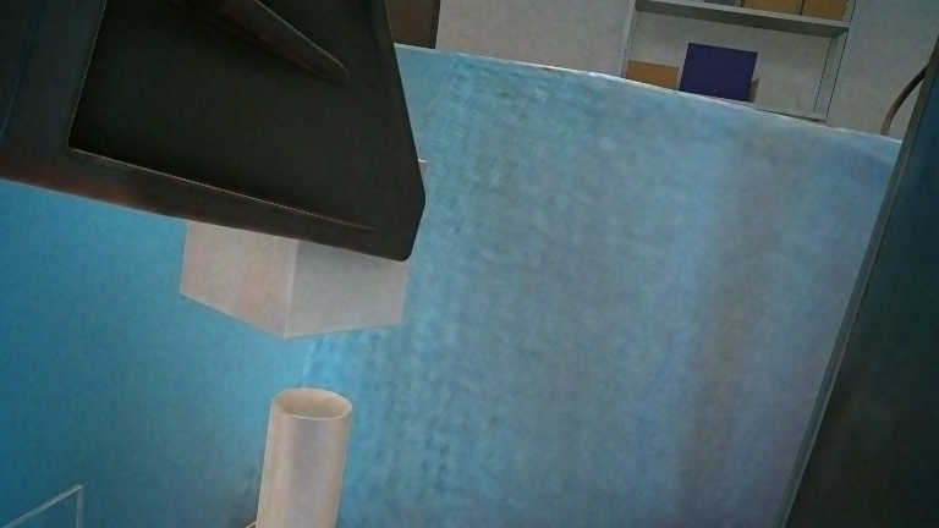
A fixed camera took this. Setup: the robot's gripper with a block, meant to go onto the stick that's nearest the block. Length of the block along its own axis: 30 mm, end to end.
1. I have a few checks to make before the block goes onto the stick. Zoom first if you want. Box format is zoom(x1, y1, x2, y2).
zoom(100, 170, 450, 520)
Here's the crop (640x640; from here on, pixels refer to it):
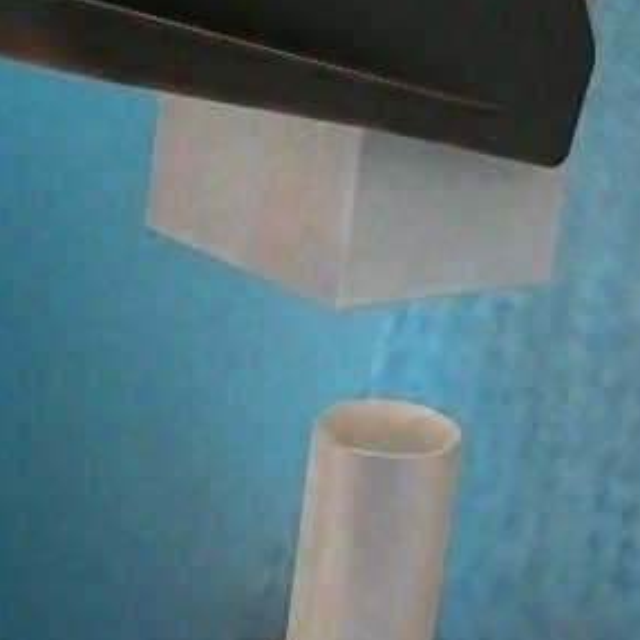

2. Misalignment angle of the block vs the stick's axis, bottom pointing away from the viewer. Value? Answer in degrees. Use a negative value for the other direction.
-1

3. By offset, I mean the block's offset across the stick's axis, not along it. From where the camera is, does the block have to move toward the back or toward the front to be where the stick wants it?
back

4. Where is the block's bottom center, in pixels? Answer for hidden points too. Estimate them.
(351, 256)

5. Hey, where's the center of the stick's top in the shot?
(389, 425)

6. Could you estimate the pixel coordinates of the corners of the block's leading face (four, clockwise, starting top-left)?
(141, 227), (363, 212), (552, 285), (334, 314)

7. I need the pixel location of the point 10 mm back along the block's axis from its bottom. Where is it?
(365, 157)

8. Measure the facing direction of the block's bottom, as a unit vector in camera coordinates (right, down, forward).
[-0.18, 0.97, 0.16]

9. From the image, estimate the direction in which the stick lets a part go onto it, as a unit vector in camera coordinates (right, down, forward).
[-0.17, 0.97, 0.19]

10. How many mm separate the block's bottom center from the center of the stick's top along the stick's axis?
18 mm

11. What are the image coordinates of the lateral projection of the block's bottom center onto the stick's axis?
(412, 256)

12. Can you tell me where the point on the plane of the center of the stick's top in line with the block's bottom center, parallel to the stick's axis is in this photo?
(328, 429)
